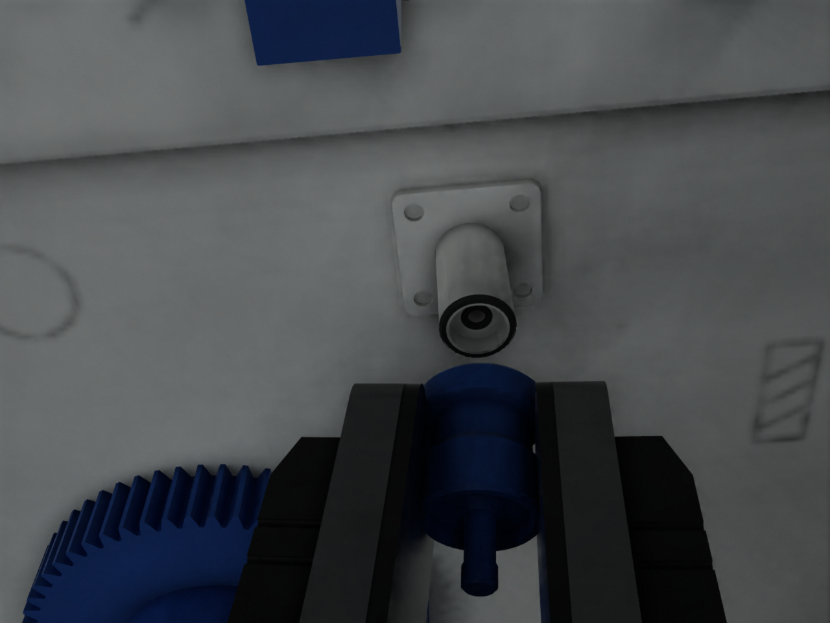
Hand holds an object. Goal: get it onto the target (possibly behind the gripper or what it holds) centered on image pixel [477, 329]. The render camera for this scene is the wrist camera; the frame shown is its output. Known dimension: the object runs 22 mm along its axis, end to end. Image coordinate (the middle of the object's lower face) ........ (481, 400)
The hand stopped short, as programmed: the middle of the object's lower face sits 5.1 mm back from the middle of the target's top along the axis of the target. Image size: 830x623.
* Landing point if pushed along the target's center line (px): (478, 370)
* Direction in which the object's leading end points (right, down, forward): [0.06, -0.74, 0.67]
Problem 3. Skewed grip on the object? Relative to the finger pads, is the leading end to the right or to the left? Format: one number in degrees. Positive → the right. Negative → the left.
-0.3
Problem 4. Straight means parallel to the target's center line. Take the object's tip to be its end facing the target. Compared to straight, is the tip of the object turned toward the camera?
Yes
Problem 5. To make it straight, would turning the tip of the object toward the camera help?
No
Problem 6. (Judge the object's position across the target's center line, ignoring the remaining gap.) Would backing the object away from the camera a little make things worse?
Yes
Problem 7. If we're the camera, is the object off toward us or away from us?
away from us
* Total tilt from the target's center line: 12.7°
